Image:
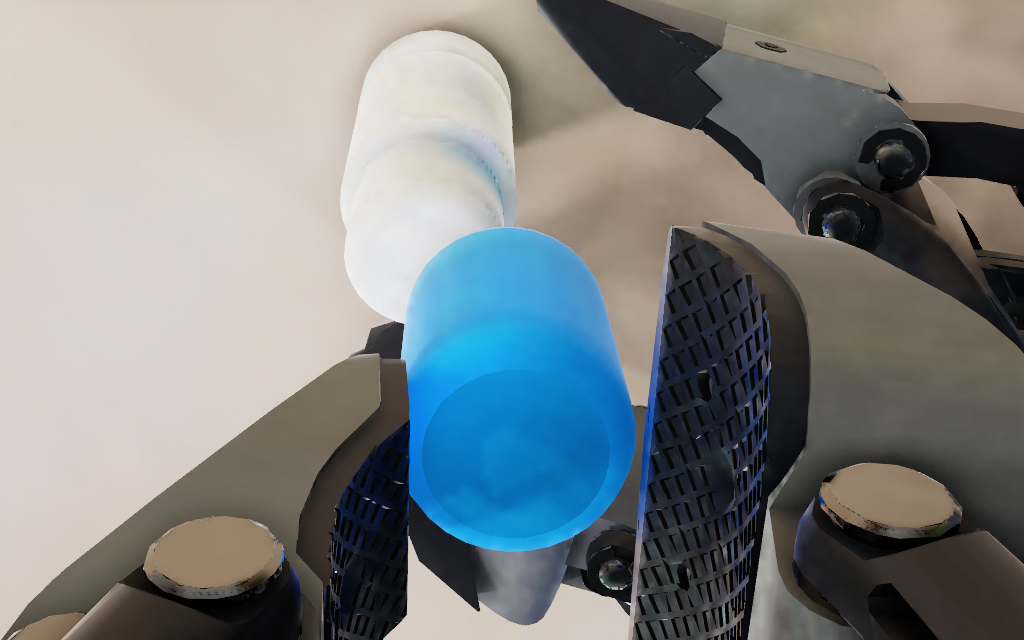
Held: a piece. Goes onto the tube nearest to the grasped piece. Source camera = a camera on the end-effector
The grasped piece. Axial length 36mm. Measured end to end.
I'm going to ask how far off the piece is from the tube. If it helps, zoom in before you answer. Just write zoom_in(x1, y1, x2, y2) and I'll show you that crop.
zoom_in(140, 30, 750, 640)
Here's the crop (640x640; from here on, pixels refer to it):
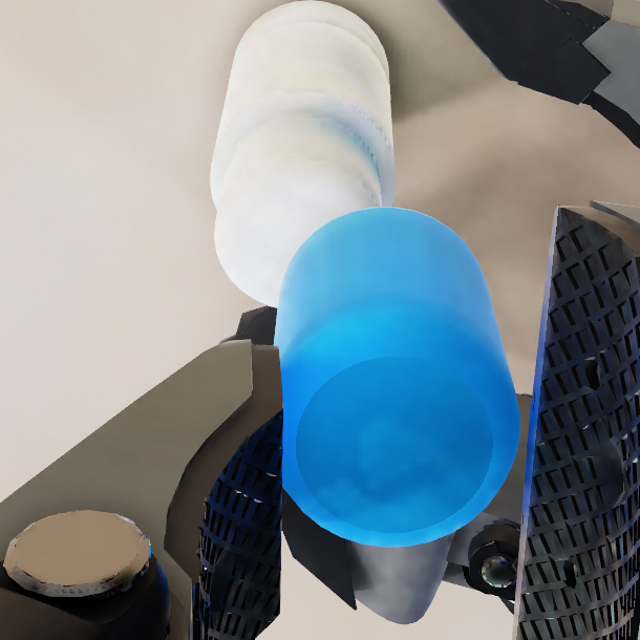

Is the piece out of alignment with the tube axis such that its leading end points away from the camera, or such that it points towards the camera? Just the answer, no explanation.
Away
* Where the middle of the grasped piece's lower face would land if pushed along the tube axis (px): (380, 239)
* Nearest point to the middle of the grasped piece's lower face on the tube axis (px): (294, 309)
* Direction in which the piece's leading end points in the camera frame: [-0.03, -0.36, 0.93]
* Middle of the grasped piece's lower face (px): (383, 306)
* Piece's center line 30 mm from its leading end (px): (392, 418)
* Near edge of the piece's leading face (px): (386, 205)
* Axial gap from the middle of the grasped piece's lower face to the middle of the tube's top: 17 mm

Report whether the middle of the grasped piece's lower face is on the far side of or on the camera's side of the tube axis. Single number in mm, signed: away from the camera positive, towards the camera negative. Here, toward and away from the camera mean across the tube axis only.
-1
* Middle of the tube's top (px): (299, 242)
